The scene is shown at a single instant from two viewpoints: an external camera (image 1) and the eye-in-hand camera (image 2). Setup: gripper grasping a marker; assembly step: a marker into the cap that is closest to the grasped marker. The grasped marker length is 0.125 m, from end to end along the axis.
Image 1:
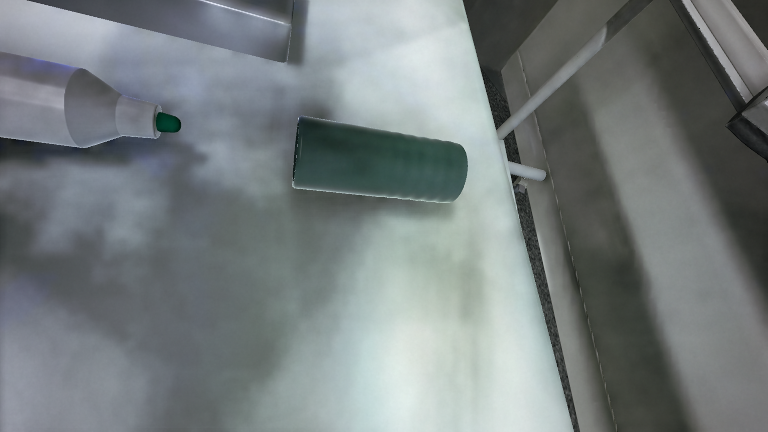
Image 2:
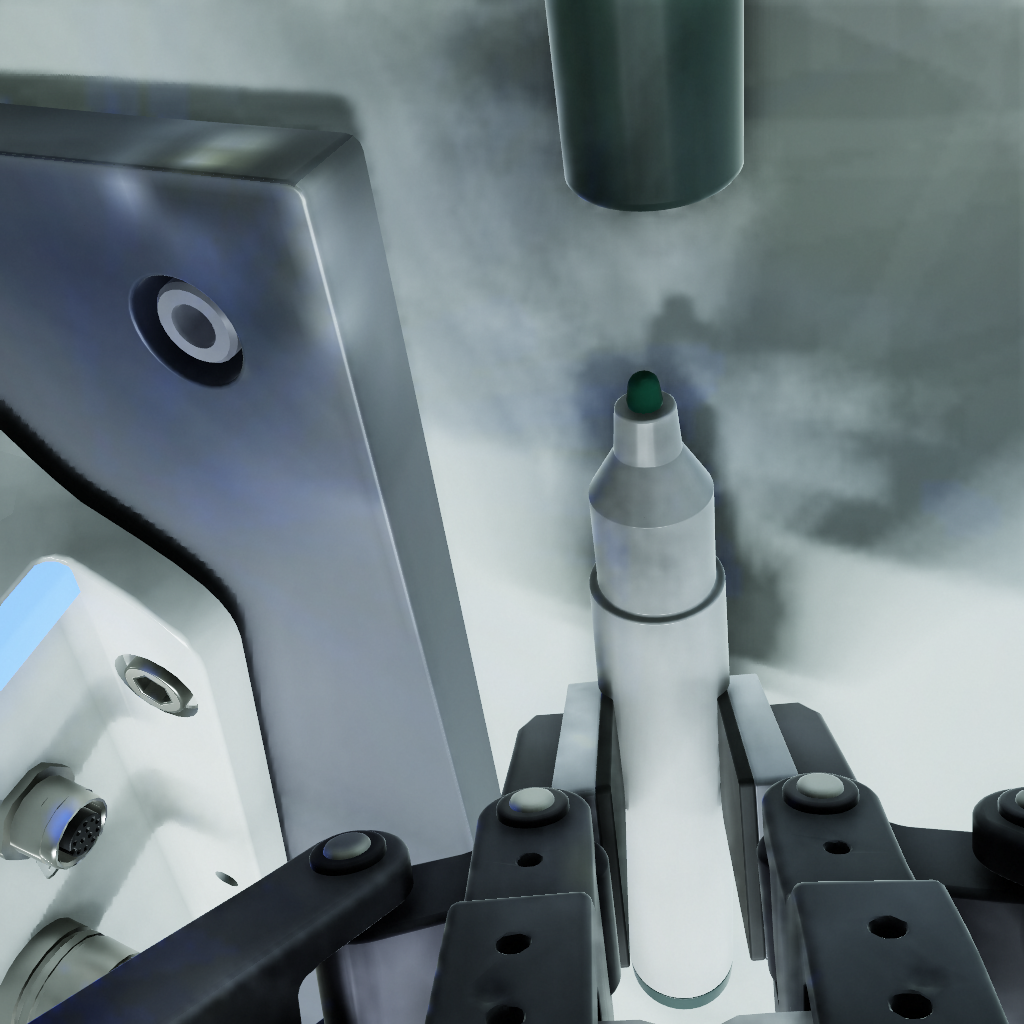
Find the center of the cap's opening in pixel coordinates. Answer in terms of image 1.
x=295, y=152
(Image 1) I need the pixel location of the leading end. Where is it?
x=180, y=125
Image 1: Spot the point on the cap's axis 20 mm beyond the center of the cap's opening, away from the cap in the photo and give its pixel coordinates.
x=200, y=139
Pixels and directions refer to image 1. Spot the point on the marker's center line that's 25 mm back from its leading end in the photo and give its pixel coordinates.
x=22, y=98
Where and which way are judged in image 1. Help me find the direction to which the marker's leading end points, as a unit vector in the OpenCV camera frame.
[0.92, 0.09, 0.39]
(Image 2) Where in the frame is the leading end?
x=642, y=373
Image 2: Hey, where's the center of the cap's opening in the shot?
x=653, y=169
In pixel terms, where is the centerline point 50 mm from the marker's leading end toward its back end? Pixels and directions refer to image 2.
x=662, y=683
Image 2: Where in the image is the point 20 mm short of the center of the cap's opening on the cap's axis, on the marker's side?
x=662, y=342
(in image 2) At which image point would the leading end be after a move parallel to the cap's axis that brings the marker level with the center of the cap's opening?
x=628, y=171
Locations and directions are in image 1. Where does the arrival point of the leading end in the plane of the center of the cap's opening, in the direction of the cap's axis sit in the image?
x=296, y=142
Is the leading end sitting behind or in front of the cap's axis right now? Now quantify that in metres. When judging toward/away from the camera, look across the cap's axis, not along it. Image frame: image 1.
Behind, 0.0007 m
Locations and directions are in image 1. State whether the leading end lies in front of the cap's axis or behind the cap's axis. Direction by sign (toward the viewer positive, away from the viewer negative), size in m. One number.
-0.0007
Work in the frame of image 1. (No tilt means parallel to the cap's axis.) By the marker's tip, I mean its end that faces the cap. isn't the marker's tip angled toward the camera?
no
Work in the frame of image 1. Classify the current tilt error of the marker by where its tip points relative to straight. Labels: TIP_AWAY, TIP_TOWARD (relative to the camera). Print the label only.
TIP_AWAY
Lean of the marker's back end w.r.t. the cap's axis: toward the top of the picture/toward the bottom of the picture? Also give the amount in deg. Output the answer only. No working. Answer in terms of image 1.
Up, 1°
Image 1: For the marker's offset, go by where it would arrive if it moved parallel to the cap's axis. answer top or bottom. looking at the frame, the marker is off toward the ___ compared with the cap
top
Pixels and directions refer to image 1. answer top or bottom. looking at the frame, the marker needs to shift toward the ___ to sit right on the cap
bottom
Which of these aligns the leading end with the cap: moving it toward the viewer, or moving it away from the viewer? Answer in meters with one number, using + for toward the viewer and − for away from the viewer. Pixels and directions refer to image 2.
0.0001
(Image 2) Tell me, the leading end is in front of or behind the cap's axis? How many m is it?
Behind, 0.0001 m
